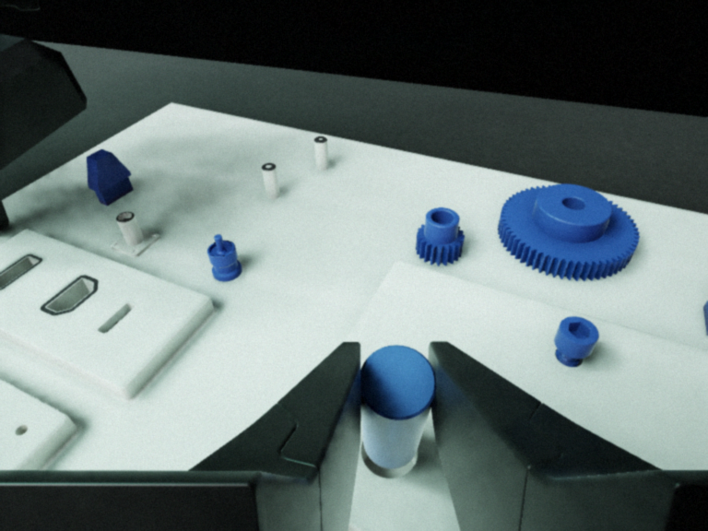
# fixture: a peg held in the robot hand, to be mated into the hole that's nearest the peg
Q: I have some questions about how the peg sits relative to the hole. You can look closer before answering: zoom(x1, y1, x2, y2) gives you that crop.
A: zoom(210, 251, 490, 531)
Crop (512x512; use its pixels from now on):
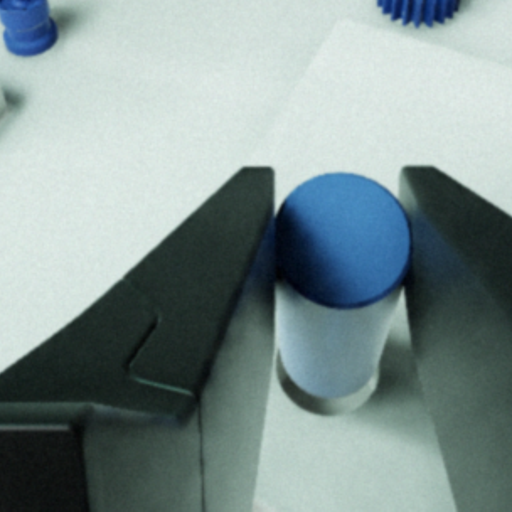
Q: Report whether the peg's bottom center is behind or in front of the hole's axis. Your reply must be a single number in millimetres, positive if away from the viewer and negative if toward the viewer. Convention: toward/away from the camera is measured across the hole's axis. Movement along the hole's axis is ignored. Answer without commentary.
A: -1.6
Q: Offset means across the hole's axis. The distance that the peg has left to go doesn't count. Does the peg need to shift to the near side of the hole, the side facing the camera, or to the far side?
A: far
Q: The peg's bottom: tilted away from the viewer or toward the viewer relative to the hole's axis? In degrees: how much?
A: 14 deg away
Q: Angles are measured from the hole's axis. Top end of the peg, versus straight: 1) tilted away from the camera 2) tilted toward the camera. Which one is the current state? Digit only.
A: 2
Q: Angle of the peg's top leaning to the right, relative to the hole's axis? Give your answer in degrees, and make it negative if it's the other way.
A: 1
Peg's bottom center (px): (329, 346)
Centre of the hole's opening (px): (327, 364)
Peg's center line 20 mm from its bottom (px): (333, 310)
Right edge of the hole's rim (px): (378, 368)
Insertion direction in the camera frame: [0.03, 0.74, 0.67]
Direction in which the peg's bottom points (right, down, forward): [0.03, 0.55, 0.83]
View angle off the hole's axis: 27 deg
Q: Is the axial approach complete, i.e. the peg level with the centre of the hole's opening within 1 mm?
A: No
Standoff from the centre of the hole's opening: 9.2 mm
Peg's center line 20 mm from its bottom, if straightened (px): (332, 276)
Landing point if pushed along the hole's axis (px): (328, 373)
